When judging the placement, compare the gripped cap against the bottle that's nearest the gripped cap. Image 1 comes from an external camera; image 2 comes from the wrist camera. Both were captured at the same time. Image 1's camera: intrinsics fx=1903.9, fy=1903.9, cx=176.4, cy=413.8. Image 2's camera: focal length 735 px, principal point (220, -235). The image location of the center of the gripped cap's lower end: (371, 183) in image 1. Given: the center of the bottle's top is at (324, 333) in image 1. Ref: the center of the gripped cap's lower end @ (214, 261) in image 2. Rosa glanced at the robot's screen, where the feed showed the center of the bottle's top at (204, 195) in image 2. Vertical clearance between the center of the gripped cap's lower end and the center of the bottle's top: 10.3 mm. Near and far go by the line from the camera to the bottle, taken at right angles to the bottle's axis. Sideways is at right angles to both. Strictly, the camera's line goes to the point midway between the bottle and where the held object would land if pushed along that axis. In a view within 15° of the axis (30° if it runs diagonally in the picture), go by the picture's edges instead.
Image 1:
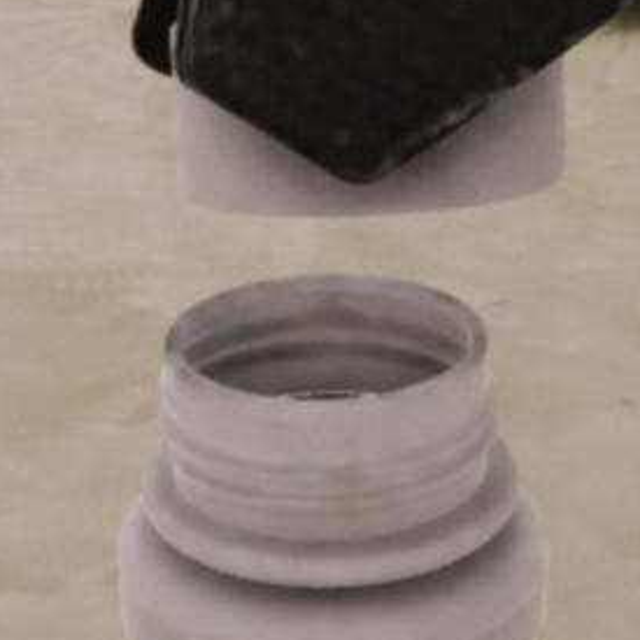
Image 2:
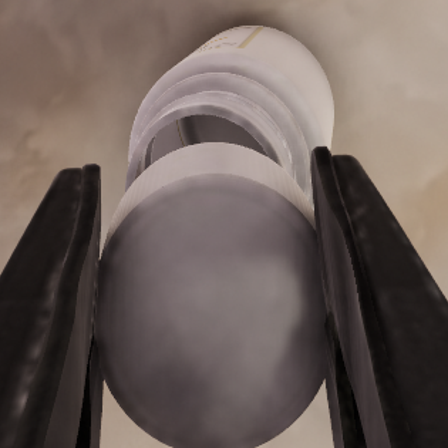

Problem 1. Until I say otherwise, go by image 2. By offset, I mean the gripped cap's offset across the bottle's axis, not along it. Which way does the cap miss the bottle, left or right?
right
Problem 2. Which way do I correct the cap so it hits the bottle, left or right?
left
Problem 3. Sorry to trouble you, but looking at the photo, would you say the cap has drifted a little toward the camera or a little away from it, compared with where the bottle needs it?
away
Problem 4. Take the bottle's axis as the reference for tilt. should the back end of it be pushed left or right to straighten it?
left
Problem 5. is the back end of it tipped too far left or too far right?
right
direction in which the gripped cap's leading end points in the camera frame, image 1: [0.07, 0.96, 0.27]
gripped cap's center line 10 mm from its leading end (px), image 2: (214, 299)
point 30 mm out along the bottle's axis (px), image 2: (148, 294)
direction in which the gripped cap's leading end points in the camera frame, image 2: [-0.01, 0.21, 0.98]
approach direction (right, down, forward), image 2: [0.18, 0.21, 0.96]
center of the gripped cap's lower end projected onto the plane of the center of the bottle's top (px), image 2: (227, 230)
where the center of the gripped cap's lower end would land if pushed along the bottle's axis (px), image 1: (373, 311)
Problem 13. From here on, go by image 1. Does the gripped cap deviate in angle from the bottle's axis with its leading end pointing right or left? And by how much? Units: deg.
right, 1.3°
